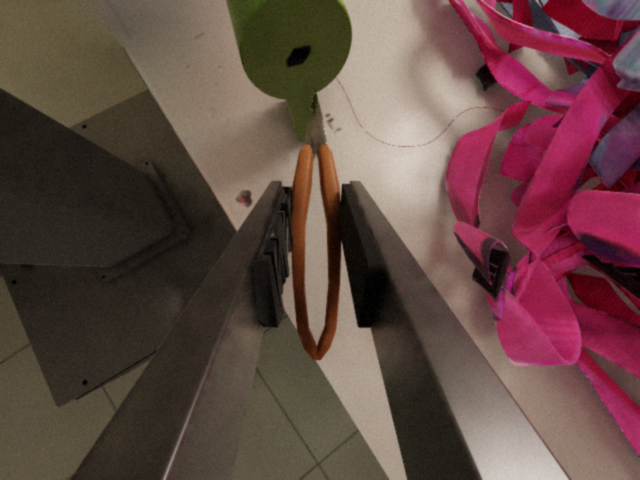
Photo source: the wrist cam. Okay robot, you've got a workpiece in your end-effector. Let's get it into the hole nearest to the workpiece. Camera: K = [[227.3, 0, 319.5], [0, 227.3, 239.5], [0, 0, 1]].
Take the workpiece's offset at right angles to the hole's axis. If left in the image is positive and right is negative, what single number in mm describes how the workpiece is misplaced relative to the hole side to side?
-2.7 mm
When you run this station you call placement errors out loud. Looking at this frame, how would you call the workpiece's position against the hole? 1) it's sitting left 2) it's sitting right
2
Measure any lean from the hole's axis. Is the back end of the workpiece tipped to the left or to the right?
left
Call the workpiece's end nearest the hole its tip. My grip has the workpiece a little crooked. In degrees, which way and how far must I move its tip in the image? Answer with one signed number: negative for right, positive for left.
14°
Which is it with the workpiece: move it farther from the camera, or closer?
Move it closer to the camera, 6.8 mm.
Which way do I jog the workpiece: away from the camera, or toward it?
toward
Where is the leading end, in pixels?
[315, 89]
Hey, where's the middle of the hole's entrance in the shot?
[298, 56]
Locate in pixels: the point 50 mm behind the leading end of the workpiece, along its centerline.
[316, 205]
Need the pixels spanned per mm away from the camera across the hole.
2.3
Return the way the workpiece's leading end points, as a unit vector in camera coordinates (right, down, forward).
[-0.01, -0.99, 0.14]
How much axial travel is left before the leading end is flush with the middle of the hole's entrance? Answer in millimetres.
10.8 mm
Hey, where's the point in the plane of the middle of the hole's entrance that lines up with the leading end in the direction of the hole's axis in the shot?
[308, 68]
